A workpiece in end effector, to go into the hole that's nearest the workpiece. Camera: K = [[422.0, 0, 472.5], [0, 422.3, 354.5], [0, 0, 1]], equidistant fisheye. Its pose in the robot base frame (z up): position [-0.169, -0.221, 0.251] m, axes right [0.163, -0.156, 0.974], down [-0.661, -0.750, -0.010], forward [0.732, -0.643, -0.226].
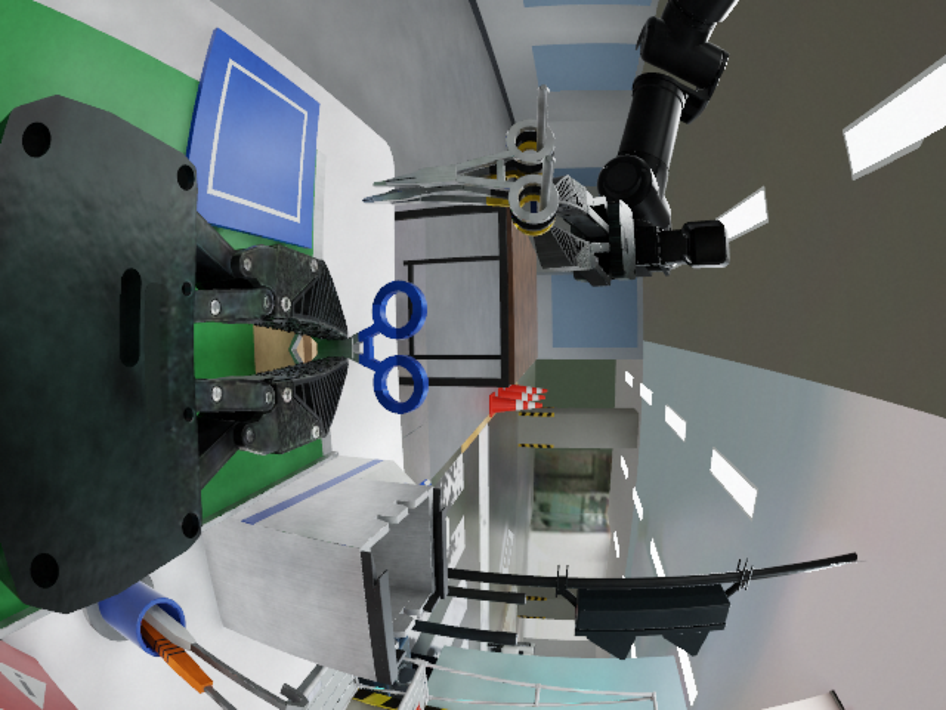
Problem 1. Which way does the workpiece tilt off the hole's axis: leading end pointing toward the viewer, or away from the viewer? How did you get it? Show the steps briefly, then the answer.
If it were straight, the workpiece would be seen about 52° from end-on
It's seen about 46° from end-on
Its rear end leans 52 - 46 = 6° toward the viewer, so its leading end points away from the viewer
Final answer: Away
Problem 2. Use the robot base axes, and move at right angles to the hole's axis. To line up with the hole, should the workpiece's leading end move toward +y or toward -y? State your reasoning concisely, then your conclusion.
Move toward the bottom of the picture ≈ 2.2 mm, along [-0.65, -0.76, 0.00]
Move away from the viewer ≈ 20.4 mm, along [0.76, -0.65, 0.00]
y: 2.2 × -0.76 + 20.4 × -0.65 = -14.9 mm
Final answer: -y
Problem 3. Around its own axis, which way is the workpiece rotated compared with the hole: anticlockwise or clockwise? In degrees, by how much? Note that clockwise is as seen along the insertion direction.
3 degrees clockwise
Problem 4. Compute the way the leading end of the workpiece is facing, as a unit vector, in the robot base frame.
[0.09, -0.07, -0.99]
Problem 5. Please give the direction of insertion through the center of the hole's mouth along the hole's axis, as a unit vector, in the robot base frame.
[0.00, 0.00, -1.00]
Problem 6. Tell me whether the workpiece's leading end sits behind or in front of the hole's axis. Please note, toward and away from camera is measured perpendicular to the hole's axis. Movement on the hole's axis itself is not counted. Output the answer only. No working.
In front
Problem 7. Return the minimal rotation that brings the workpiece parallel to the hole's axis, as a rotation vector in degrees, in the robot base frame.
[4, 5, 0]
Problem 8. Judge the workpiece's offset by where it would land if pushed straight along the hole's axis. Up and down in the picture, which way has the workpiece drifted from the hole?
Up
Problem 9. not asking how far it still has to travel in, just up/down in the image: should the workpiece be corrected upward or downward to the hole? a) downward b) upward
a
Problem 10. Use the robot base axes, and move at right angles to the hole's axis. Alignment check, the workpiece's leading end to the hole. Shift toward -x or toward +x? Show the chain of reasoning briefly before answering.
Move toward the bottom of the picture ≈ 2.2 mm, along [-0.65, -0.76, 0.00]
Move away from the viewer ≈ 20.4 mm, along [0.76, -0.65, 0.00]
x: 2.2 × -0.65 + 20.4 × 0.76 = 14.1 mm
Final answer: +x
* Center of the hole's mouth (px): (308, 353)
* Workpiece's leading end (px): (290, 349)
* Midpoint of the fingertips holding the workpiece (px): (335, 348)
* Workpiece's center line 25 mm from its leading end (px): (325, 348)
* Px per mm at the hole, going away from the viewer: 1.0
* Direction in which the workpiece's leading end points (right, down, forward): [-0.94, 0.01, 0.33]
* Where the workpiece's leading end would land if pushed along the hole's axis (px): (286, 349)
